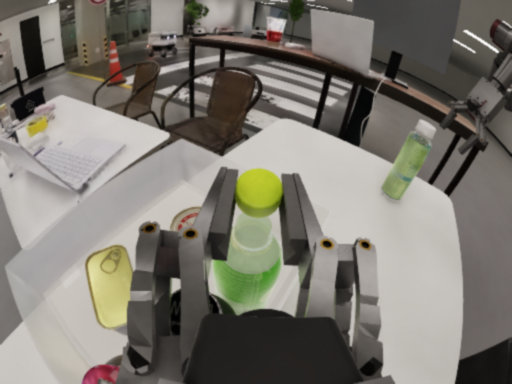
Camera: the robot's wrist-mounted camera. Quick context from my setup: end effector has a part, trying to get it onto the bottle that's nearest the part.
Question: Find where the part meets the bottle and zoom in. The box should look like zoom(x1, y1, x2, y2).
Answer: zoom(210, 160, 310, 260)
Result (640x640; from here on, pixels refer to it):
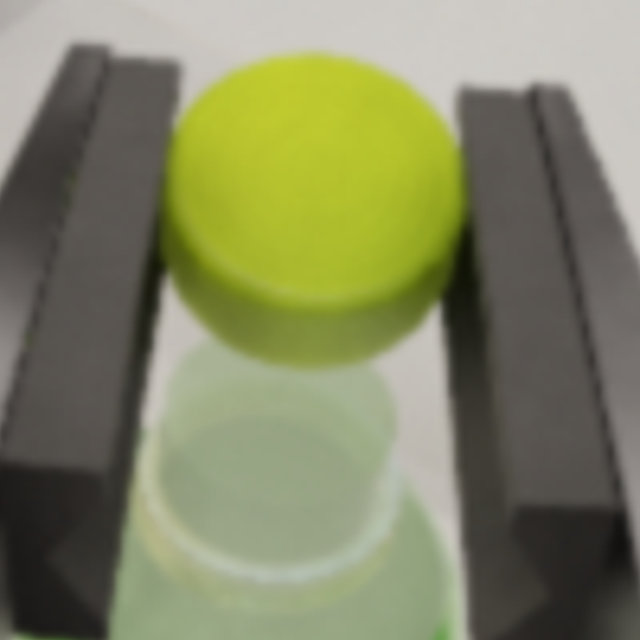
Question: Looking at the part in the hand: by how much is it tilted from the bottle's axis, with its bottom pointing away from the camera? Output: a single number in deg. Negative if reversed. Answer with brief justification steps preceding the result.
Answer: If it were straight, the part would be seen about 46° from end-on
It's seen about 29° from end-on
Its tail end leans 46 - 29 = 17° towards the camera, so its bottom points away from the camera
=> 17
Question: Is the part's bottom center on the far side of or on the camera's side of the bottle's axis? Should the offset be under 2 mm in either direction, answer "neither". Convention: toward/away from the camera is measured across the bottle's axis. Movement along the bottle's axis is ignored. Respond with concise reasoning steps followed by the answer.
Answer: Bottom at [308, 235], bottle at [281, 409]
Gap along the axis ≈ 18.7 mm
Pushed straight on, it lands at [288, 353]
Its miss has a component of 56.7 px away from the camera
Scale that way ≈ 6.84 px/mm
Offset = 56.7 / 6.84 = 8.3 mm
=> Far side
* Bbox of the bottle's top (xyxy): [164, 323, 396, 504]
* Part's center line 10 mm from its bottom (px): [314, 186]
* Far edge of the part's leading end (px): [328, 114]
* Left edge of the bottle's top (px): [165, 389]
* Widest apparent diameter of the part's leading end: 293 px
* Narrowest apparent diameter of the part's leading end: 255 px
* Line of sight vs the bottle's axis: 39 deg
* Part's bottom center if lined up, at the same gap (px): [301, 292]
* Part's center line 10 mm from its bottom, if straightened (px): [320, 163]
